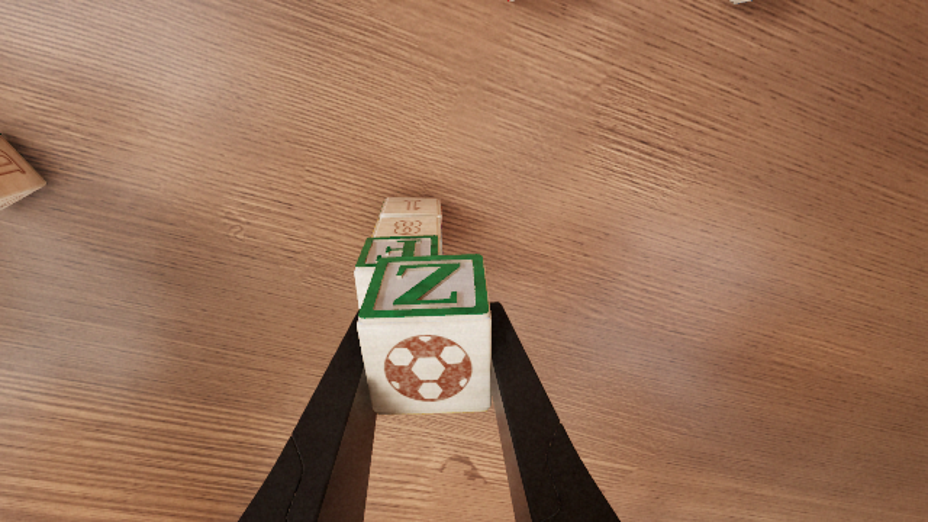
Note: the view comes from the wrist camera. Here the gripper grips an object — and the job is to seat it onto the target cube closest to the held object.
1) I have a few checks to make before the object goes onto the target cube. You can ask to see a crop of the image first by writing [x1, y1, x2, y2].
[270, 130, 580, 440]
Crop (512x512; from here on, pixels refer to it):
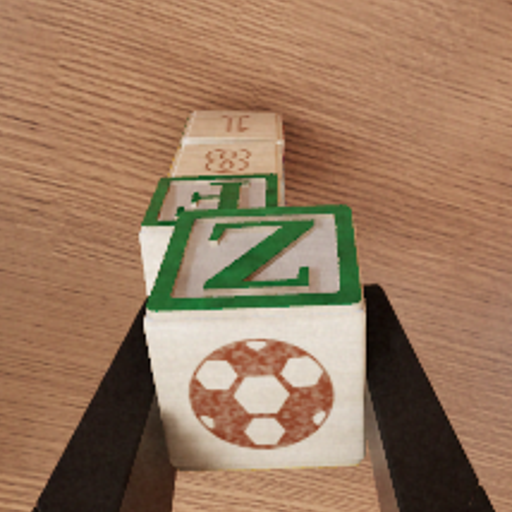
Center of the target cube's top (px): [215, 287]
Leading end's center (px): [271, 280]
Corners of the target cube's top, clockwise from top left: [136, 228], [281, 221], [286, 341], [153, 349]
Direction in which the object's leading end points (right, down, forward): [-0.02, -0.47, 0.88]
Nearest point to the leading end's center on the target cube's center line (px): [207, 348]
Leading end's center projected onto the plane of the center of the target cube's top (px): [270, 227]
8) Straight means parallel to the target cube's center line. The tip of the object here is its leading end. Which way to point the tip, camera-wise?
Away from the camera.
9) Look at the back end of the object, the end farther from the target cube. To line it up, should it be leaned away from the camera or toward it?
Toward it
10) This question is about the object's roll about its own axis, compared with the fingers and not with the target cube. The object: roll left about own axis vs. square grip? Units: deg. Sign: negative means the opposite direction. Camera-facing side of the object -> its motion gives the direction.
-1
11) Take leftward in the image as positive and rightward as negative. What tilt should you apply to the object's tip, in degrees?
3°
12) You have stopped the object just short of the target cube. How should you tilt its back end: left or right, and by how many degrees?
Right, 3°
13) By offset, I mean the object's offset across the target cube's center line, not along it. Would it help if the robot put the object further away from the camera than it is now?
Yes
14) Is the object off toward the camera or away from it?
toward
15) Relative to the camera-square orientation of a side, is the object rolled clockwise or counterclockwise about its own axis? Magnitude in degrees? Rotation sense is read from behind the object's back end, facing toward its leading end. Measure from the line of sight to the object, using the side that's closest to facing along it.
Counterclockwise, 8°
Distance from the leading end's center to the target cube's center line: 18.6 mm
